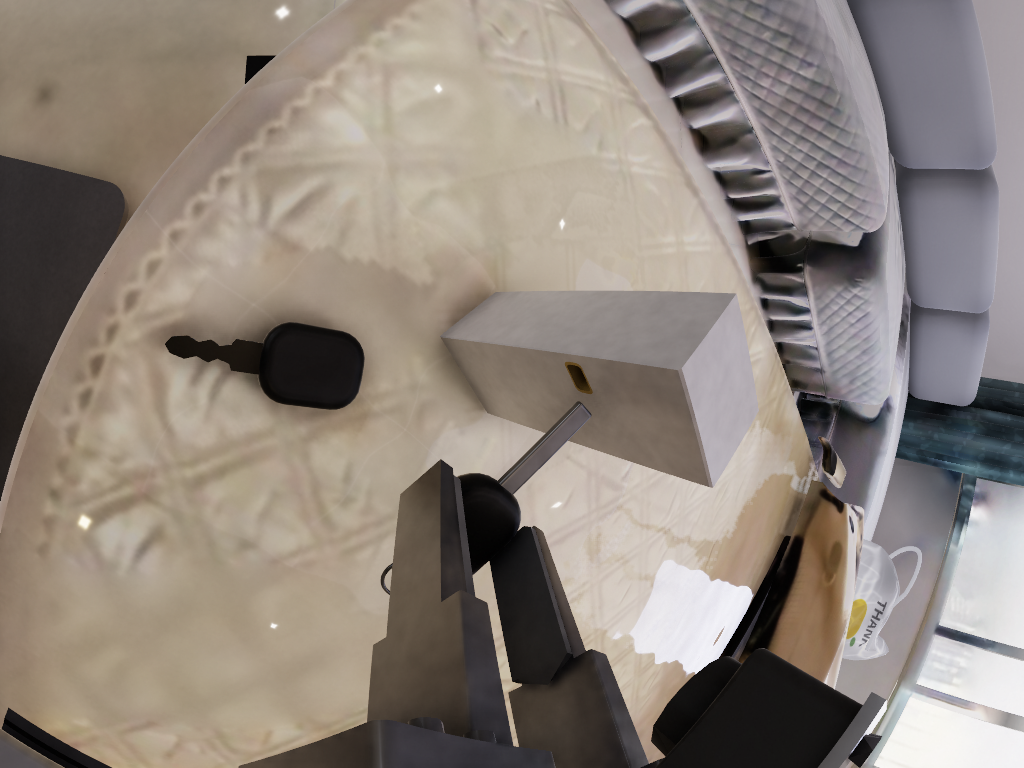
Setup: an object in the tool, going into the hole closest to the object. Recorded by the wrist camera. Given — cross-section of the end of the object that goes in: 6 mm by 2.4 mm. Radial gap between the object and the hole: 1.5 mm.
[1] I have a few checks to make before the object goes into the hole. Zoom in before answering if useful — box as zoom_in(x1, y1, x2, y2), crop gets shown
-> zoom_in(500, 320, 680, 500)
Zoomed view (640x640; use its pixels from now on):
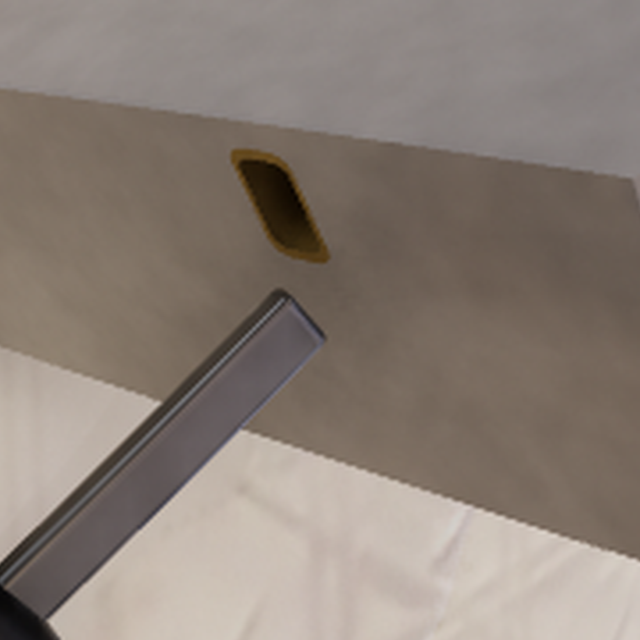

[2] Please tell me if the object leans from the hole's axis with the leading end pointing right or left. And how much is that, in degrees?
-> Right, 1°

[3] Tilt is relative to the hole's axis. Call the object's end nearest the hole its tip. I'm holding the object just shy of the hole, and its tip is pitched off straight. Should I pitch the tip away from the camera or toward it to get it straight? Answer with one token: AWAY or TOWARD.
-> AWAY

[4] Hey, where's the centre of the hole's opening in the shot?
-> x=279, y=206

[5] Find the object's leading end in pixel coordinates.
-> x=304, y=311

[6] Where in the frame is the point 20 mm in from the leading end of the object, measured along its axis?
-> x=115, y=502

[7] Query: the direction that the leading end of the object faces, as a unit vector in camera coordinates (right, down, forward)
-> [0.71, -0.71, 0.03]

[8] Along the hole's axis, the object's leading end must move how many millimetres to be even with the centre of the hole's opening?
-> 5.3 mm

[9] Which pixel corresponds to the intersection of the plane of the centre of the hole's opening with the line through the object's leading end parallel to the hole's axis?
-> x=346, y=266
